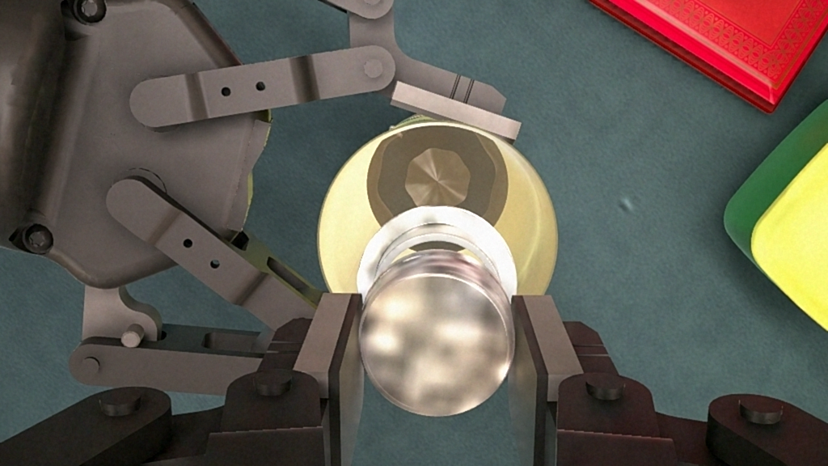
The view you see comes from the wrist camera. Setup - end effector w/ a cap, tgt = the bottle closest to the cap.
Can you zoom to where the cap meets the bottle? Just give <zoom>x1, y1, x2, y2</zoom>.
<zoom>260, 126, 600, 466</zoom>
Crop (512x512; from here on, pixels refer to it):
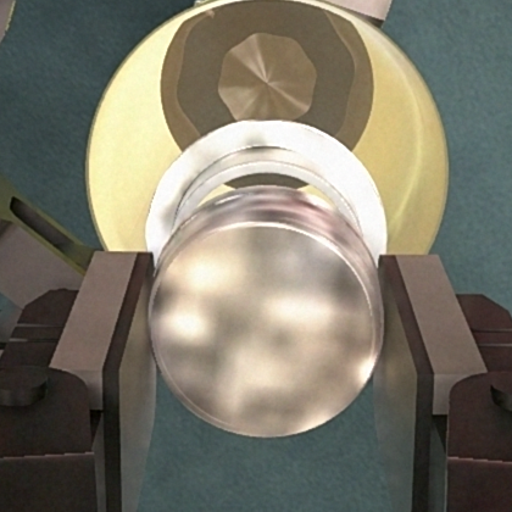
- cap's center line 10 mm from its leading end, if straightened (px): [266, 319]
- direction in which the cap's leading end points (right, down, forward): [0.03, -0.21, 0.98]
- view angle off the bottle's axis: 14°
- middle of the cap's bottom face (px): [265, 296]
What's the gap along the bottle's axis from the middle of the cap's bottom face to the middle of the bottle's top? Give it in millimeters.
Hard to tell from nearly end-on: about 1 to 19 mm. A side view would settle it.
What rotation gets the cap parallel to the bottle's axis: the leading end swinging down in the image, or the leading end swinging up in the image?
down
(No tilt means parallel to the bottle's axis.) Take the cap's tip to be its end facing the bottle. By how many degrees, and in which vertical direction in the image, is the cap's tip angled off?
2° up
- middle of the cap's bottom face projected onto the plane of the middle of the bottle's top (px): [265, 288]
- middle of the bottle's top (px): [266, 258]
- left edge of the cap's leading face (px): [151, 295]
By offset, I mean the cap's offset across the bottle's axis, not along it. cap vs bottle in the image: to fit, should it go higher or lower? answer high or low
high
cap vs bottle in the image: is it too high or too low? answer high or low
low
